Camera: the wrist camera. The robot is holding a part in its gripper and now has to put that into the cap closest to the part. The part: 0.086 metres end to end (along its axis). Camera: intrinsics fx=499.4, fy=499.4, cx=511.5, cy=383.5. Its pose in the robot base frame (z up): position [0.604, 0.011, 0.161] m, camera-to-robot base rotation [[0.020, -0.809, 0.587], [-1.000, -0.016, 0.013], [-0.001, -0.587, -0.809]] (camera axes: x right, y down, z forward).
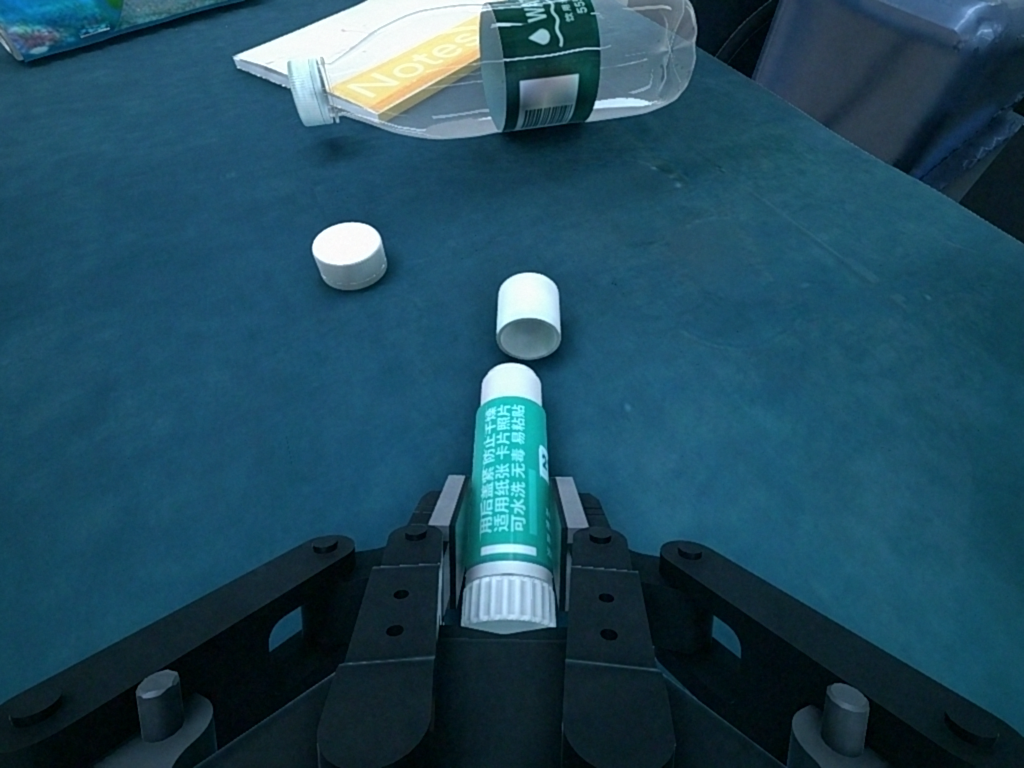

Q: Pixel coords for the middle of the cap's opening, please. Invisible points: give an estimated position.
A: [528, 339]
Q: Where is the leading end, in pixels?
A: [511, 380]
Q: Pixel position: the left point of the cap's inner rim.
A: [500, 339]
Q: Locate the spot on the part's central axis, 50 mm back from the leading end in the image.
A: [509, 505]
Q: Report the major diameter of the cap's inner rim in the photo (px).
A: 55 px
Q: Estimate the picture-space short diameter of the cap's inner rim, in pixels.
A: 36 px
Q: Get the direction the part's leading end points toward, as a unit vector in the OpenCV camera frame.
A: [0.01, -0.76, 0.65]
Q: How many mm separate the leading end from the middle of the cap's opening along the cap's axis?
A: 19.4 mm
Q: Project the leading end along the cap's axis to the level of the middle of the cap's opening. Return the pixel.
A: [512, 340]
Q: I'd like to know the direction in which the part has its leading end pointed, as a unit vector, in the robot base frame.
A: [1.00, 0.01, -0.07]
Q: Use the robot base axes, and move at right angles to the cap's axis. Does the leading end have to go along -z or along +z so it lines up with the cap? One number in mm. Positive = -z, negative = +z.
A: -0.3
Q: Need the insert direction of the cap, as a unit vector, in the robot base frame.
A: [1.00, 0.00, 0.00]
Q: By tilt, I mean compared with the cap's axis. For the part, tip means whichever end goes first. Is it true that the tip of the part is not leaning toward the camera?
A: Yes
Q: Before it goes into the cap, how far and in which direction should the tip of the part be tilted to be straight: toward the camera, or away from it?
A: 4° toward the camera
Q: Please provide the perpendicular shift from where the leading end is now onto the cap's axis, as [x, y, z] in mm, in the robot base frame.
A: [0.0, -6.2, 0.3]
